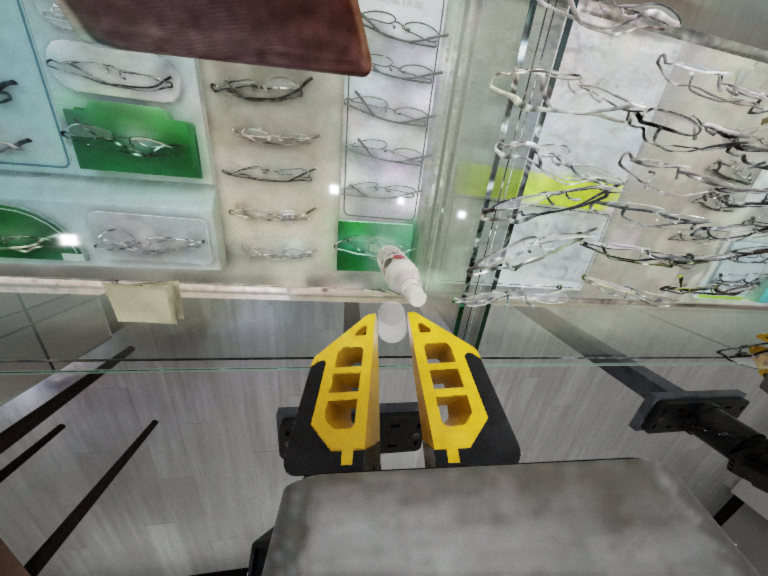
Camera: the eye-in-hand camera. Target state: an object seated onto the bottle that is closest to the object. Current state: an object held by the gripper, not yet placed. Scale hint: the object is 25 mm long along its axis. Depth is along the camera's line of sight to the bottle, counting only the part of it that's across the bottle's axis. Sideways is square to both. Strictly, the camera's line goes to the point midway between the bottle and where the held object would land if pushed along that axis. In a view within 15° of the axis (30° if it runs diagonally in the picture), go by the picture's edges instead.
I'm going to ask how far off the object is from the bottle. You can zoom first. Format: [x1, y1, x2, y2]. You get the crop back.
[320, 230, 470, 380]
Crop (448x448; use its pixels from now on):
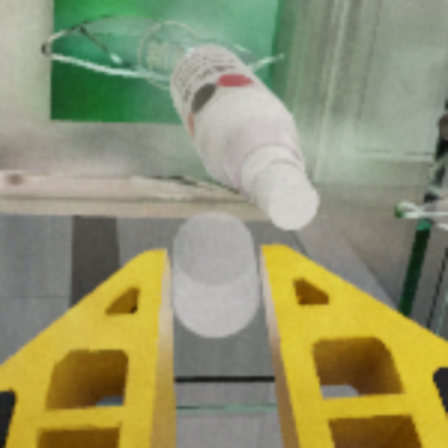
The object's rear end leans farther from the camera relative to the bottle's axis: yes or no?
No
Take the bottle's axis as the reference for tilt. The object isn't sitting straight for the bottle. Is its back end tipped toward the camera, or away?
Toward
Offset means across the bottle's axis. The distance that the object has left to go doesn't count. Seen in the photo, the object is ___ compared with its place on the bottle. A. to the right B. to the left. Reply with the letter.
B
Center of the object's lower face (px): (213, 249)
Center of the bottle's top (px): (293, 207)
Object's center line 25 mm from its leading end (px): (215, 299)
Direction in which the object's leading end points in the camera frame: [0.02, -0.25, 0.97]
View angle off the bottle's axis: 29°
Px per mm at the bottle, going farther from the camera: 3.9
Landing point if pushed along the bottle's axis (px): (201, 216)
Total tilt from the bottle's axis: 11°
